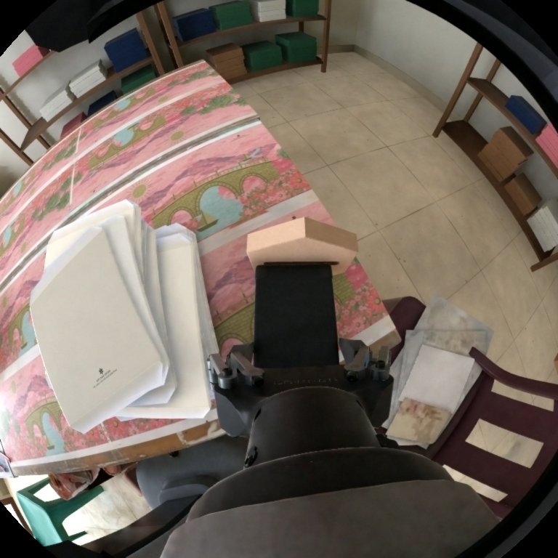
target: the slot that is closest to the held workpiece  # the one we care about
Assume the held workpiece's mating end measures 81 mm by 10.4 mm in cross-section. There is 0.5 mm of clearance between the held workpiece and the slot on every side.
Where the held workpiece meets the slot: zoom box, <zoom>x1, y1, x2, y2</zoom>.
<zoom>210, 220, 380, 390</zoom>
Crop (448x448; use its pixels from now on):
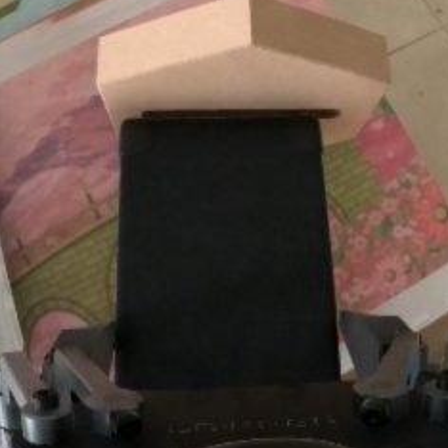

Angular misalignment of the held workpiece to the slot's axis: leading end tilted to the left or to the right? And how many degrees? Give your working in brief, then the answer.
Leading end at x=219, y=118
50 mm back along its center line: x=224, y=235
If it were straight, that would be at x=221, y=241
The difference has a component of 3.1 px to the right
At about 2.66 px/mm, that's 3.1 / 2.66 = 1.2 mm
Its rear end leans asin(1.2 / 50) = 1° that way, so its leading end points to the left
=> 1° left

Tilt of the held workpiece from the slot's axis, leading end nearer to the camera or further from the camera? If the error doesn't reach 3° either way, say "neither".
further

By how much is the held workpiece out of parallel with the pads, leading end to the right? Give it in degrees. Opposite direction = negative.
1

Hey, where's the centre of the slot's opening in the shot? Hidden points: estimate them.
x=241, y=114

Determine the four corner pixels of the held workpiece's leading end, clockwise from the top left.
x=121, y=115, x=317, y=111, x=314, y=121, x=123, y=125

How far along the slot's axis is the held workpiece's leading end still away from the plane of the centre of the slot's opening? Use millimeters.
1.7 mm

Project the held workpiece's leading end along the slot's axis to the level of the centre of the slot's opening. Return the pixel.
x=219, y=114
